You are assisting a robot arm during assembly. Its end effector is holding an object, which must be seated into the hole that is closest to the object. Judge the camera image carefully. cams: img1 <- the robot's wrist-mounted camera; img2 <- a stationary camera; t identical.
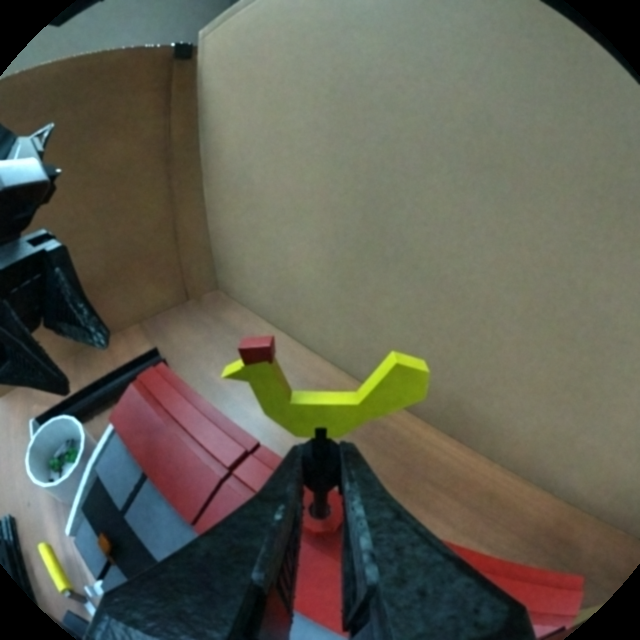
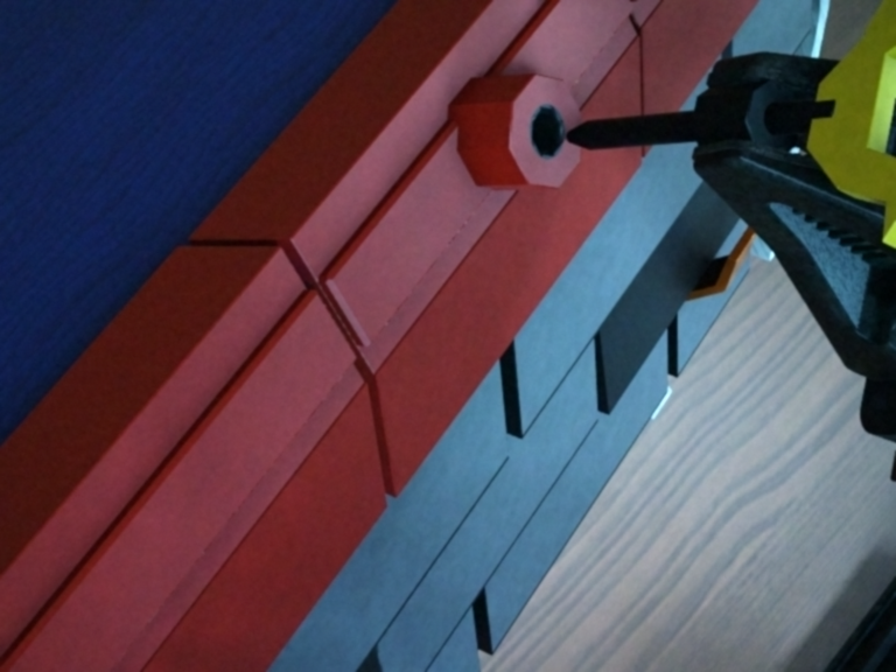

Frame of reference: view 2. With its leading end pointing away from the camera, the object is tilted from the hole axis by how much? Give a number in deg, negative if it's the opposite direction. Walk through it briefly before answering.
Leading end at (569, 136)
50 mm back along its center line: (758, 120)
If it were straight, that would be at (781, 128)
The difference has a component of 20.8 px nearer to the camera
At about 3.07 px/mm, that's 20.8 / 3.07 = 6.8 mm
Its tail end leans asin(6.8 / 50) = 8° that way, so its leading end points further from the camera
Answer: 8
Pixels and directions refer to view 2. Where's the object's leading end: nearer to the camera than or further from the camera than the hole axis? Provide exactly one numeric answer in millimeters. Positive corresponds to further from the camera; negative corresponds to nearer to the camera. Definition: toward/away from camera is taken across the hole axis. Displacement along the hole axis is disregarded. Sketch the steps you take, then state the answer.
View 2: leading end at (569, 136), hole at (547, 131)
View 1: leading end at (320, 517), hole at (319, 509)
Let g be the gap along the axis, d the offset away from view 2's camera, and s the offset downward in view 2
s ≈ 1.2 mm
In view 2 it looks 4.5 mm out along the axis: 0.77 g + 0.64 d = 4.5
In view 1 it looks -3.6 mm out along the axis: 0.28 g - 0.89 d - 0.37 s = -3.6
Solving: g = 2.3 mm, d = 4.3 mm
Answer: 4.3
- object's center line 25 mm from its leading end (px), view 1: (320, 494)
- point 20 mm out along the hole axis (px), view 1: (320, 497)
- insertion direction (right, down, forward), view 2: [-0.74, -0.03, 0.67]
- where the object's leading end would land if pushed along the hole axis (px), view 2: (561, 137)
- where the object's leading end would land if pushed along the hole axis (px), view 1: (320, 518)
